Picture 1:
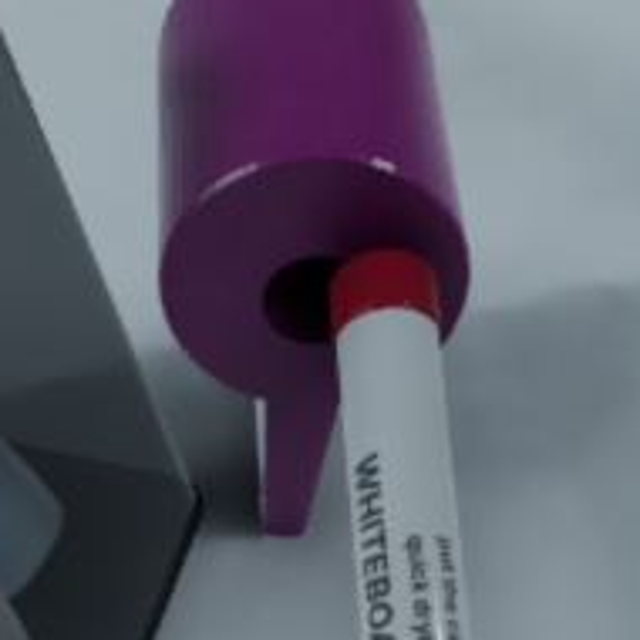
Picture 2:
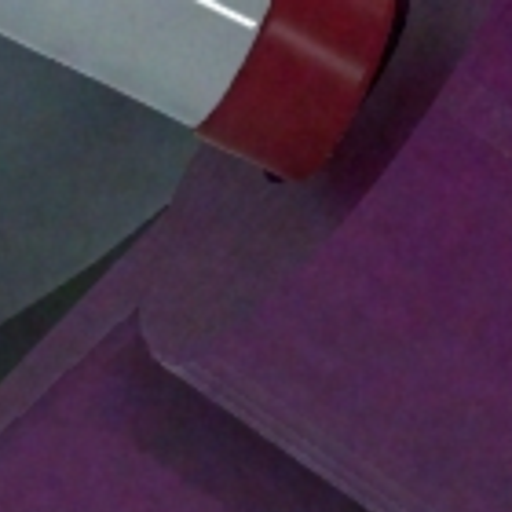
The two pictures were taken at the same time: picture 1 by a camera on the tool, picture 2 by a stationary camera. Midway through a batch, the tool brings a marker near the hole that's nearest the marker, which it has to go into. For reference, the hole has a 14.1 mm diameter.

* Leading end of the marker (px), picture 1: (381, 284)
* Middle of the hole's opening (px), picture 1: (317, 303)
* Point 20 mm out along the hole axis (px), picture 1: (329, 432)
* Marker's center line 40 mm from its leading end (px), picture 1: (411, 599)
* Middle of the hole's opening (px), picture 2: (336, 85)
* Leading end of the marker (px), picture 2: (347, 86)
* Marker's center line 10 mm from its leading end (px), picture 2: (198, 13)
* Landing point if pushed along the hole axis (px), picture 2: (373, 105)
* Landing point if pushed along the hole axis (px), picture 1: (380, 272)
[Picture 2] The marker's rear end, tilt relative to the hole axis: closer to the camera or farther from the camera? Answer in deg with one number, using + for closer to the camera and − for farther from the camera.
-5
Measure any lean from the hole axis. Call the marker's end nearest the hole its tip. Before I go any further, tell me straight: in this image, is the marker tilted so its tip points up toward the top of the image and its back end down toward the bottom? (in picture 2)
Yes
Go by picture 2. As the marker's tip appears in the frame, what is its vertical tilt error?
Tip tilted up
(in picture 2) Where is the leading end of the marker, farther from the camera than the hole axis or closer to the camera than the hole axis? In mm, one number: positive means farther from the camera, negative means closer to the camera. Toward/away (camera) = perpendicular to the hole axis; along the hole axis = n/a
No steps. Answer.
-9.0
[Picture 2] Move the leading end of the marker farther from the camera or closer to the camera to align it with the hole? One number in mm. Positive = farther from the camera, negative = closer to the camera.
9.0
